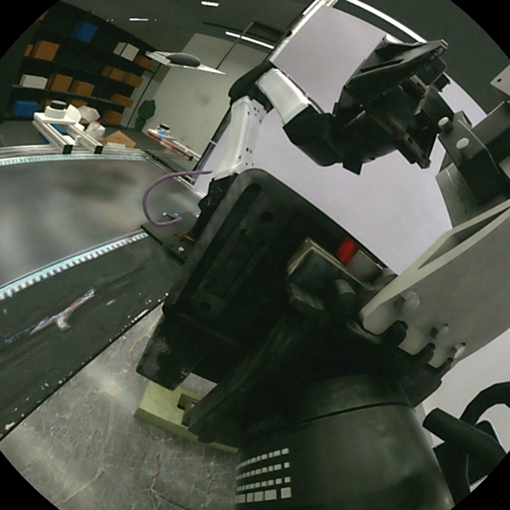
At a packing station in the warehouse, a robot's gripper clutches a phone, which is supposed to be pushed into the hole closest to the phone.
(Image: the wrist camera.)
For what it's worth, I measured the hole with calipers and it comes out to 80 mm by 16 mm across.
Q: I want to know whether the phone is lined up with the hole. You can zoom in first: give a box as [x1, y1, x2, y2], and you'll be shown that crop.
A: [110, 310, 290, 490]
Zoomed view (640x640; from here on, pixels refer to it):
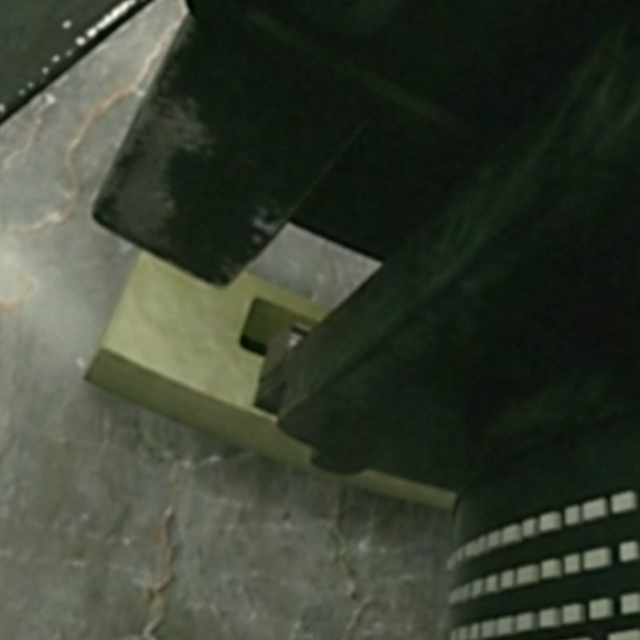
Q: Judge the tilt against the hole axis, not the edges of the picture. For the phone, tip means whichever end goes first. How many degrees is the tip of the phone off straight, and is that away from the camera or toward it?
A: 8°, toward the camera
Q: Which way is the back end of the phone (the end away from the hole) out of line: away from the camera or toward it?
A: Away from the camera
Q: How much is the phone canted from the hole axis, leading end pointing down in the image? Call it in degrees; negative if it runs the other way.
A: 5
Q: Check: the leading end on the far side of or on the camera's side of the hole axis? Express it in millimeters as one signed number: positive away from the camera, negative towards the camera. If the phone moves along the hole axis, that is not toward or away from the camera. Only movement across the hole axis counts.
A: 10
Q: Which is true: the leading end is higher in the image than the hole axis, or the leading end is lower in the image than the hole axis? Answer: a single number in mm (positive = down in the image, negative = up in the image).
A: -28
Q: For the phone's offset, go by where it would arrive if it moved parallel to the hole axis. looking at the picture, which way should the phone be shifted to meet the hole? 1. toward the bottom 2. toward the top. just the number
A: 1
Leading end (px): (382, 248)
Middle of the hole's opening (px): (390, 375)
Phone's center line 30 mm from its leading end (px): (441, 181)
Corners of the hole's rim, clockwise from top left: (253, 293), (525, 389), (522, 439), (236, 346)
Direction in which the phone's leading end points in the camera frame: [-0.54, 0.81, 0.24]
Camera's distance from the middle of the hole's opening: 21.9 cm
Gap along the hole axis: 21 mm
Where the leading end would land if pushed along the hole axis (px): (350, 277)
